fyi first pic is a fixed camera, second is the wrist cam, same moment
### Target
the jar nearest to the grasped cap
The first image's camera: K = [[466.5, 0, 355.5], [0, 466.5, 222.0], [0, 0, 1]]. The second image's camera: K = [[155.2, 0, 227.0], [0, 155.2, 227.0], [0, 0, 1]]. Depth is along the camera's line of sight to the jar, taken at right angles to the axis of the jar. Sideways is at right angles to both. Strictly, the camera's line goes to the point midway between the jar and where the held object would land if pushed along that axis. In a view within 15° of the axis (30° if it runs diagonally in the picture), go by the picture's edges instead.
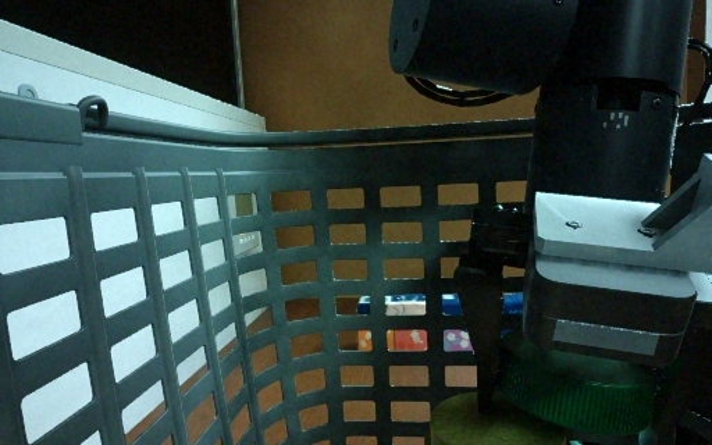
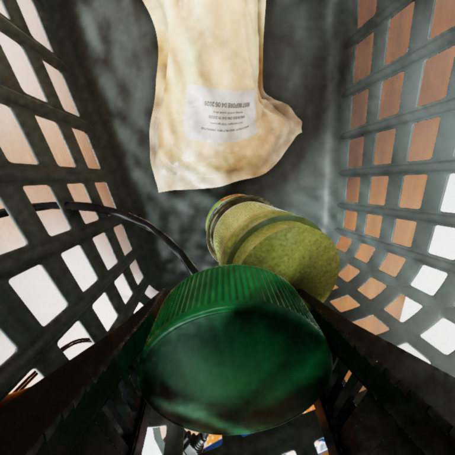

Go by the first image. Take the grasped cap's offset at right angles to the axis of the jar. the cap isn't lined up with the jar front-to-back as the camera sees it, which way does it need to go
forward, toward the camera

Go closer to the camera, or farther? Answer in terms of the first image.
Closer.

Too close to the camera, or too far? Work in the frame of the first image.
Too far.

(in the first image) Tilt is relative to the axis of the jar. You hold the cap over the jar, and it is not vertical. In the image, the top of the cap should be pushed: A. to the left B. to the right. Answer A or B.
A

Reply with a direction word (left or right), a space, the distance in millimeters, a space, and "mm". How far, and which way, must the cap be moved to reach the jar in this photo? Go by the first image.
left 31.2 mm
